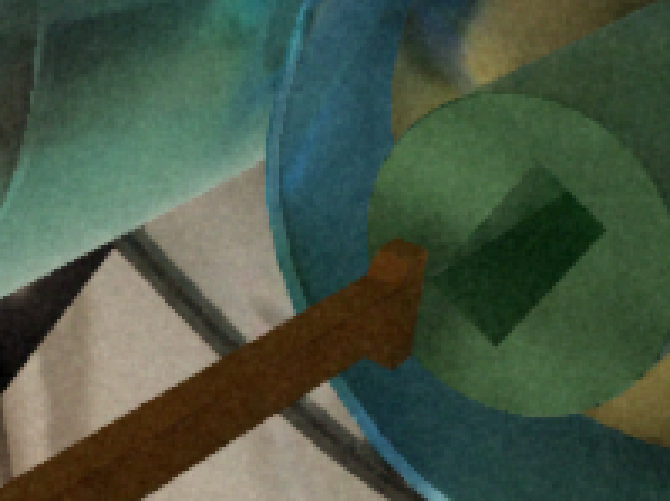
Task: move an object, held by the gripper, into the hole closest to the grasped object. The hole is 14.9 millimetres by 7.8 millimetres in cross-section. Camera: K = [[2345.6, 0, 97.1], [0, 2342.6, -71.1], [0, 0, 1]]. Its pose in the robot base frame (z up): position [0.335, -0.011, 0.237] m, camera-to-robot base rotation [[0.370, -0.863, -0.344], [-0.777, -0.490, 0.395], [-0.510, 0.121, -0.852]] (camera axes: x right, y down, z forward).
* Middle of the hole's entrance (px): (517, 255)
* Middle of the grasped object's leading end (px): (404, 297)
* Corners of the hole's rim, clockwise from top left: (538, 160), (608, 228), (495, 348), (428, 280)
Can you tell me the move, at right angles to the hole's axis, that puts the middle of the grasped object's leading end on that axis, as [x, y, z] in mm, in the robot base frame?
[7.7, -6.2, 0.0]
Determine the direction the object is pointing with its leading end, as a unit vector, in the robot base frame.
[0.08, -0.05, -1.00]
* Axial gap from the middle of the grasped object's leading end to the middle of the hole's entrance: 2.6 mm
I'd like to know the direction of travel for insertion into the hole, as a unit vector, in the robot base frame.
[0.00, 0.00, -1.00]
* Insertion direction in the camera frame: [0.51, -0.12, 0.85]
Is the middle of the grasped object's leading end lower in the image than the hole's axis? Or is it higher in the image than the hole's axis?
Lower
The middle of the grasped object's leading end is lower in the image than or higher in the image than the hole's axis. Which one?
Lower
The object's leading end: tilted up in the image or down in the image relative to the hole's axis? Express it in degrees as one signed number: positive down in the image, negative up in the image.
-3
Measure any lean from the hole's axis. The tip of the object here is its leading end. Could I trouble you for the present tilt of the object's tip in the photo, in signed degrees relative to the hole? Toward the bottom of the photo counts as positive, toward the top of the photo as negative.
-3°
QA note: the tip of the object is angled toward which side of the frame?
Right
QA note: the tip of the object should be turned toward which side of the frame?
Left
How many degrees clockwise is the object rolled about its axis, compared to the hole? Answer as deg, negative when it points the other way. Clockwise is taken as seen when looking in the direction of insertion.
-29
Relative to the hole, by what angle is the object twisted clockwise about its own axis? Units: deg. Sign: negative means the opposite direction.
-29
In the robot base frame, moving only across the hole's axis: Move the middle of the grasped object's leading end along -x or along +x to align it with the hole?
+x
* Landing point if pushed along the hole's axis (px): (416, 289)
